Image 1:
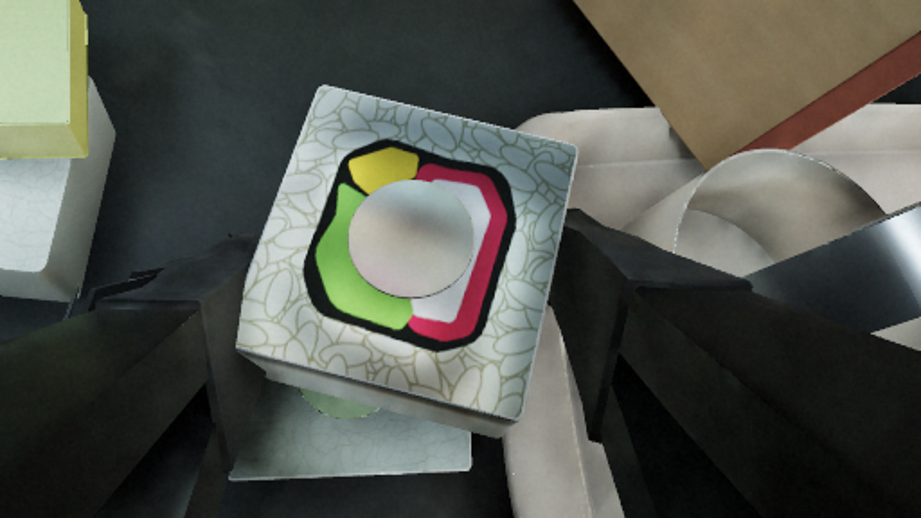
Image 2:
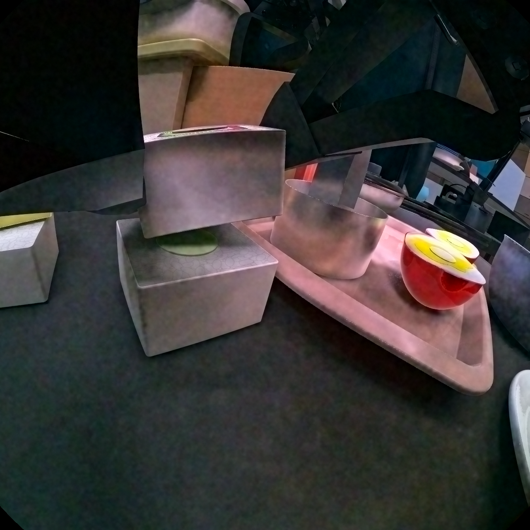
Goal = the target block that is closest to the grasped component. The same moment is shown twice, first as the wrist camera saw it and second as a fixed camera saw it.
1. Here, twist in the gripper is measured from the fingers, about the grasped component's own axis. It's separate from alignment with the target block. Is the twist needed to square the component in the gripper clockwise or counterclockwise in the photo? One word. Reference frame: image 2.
counterclockwise
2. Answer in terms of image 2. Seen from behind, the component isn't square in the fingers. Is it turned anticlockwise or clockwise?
clockwise
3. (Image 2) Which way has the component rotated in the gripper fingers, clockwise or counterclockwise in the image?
Clockwise
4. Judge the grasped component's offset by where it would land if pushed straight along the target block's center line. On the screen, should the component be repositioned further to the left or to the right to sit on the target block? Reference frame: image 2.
It should be repositioned further to the left.
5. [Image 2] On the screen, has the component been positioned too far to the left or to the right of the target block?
It has been positioned too far to the right.
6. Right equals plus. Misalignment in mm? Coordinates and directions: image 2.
4 mm
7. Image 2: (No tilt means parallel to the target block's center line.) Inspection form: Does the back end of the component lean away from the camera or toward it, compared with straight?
The back end leans 2.9° toward the camera.
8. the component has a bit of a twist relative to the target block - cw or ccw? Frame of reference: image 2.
cw
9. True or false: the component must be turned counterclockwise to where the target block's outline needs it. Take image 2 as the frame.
True
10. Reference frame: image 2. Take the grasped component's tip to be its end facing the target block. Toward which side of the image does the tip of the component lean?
Right
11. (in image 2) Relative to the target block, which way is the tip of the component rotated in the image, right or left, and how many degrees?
Right, 13.4 degrees
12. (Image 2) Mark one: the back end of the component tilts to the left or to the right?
left
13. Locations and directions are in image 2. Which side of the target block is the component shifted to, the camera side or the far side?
The far side, 12 mm.
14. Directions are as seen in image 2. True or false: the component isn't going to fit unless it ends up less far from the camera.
True
